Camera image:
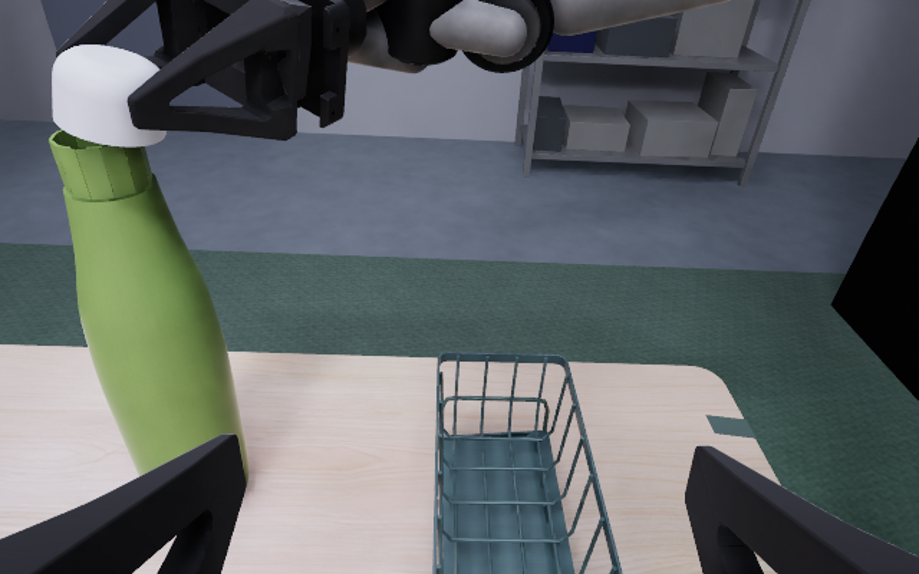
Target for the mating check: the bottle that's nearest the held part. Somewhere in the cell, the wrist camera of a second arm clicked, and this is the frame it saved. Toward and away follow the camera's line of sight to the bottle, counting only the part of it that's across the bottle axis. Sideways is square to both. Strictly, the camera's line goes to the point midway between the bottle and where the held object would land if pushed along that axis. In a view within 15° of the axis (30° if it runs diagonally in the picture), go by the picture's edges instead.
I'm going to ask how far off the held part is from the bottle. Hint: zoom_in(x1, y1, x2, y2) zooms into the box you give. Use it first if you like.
zoom_in(20, 0, 260, 240)
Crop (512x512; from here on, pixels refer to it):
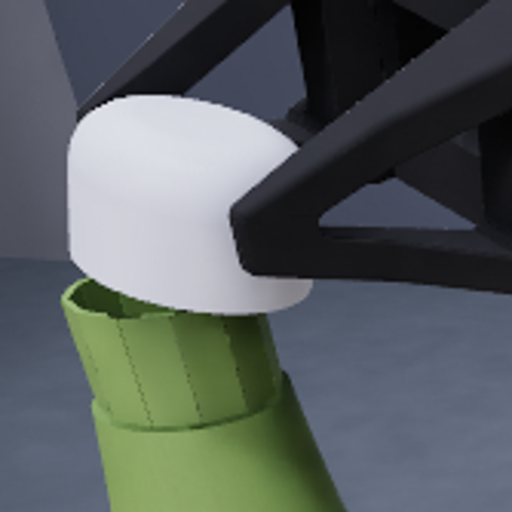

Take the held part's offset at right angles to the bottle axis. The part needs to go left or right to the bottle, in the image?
Left

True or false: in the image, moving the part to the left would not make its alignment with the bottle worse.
True

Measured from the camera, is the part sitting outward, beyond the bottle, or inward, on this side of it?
Inward

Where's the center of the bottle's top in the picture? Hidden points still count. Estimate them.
[161, 287]

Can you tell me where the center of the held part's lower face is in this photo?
[196, 266]

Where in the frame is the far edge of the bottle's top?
[154, 261]

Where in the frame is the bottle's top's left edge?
[59, 299]

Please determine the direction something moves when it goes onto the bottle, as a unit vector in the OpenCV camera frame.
[-0.05, 0.83, 0.56]

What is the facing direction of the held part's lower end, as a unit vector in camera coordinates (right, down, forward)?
[-0.33, 0.80, 0.50]

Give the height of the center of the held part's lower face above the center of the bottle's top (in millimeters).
8.4

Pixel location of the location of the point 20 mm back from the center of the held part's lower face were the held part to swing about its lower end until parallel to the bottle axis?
[167, 167]

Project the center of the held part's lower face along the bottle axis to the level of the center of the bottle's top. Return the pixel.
[207, 305]

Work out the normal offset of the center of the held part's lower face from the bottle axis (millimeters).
17.1

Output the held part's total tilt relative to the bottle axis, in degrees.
17
